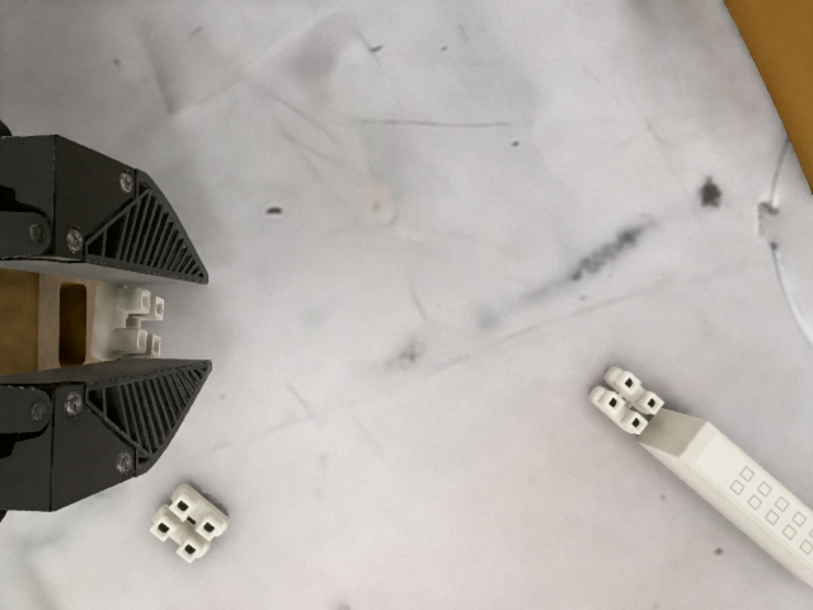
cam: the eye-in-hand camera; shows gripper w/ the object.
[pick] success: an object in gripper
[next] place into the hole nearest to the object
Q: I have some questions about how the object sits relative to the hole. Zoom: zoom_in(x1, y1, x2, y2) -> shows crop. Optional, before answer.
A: zoom_in(0, 200, 190, 390)
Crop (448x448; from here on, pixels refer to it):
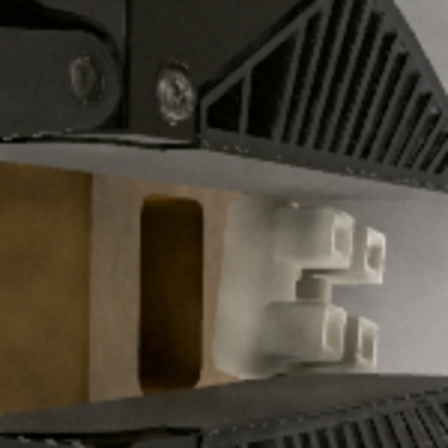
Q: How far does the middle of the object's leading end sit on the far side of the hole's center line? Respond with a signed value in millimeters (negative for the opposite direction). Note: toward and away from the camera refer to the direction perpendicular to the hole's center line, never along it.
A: -3.1
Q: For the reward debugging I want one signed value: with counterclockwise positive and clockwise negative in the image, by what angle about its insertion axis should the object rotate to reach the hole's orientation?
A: 11.5°
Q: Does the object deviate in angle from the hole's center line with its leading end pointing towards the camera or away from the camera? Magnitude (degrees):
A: Away, 7.6°
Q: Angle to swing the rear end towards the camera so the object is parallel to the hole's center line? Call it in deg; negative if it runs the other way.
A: -7.6
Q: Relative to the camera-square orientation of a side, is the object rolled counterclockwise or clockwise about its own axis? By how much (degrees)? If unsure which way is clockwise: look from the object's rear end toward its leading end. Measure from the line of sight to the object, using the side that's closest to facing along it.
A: Clockwise, 11.1°
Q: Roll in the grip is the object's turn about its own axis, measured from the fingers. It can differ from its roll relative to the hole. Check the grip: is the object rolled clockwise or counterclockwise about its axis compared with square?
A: Clockwise
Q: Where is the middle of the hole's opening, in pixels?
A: [172, 293]
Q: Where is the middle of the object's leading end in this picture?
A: [246, 293]
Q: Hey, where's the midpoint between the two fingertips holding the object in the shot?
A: [394, 286]
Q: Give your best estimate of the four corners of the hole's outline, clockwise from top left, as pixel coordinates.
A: [140, 192], [204, 200], [201, 386], [137, 398]
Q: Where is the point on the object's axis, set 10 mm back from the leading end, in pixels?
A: [324, 292]
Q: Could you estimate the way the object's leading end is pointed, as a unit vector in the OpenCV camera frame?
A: [-1.00, 0.01, 0.02]
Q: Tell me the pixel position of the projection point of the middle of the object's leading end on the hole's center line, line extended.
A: [255, 294]
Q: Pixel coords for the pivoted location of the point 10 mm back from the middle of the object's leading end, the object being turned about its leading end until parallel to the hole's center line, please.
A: [328, 293]
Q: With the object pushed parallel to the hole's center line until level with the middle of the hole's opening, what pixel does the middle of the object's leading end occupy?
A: [163, 292]
